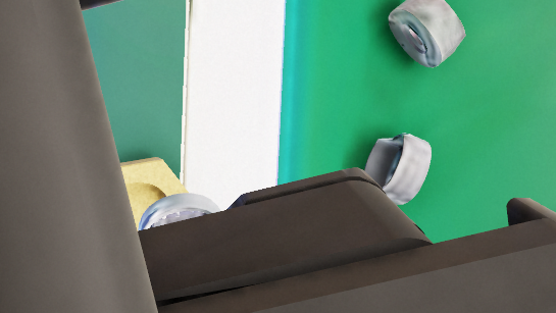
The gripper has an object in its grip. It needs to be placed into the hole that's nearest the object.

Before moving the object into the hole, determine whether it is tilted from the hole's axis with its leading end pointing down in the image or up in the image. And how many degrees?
9.2° up
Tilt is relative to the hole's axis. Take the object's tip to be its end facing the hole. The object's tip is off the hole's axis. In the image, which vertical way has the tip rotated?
Up
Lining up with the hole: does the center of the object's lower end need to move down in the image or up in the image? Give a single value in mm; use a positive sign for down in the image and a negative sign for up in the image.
+7
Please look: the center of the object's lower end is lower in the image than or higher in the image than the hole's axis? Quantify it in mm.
7 mm higher
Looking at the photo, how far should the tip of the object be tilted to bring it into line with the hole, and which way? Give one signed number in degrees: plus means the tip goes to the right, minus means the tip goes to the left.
-7.3°
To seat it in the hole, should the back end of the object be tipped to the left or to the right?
right
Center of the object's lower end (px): (184, 241)
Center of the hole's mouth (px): (136, 227)
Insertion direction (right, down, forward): [-0.19, -0.10, 0.98]
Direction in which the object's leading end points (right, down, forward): [-0.06, -0.26, 0.96]
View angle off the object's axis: 21.1°
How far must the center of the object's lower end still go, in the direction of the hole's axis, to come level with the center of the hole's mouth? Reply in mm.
Can't tell exactly when looking along the axis: roughly 46 to 71 mm. A side view would help.
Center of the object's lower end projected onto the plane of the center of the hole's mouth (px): (152, 208)
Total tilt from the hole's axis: 11.8°
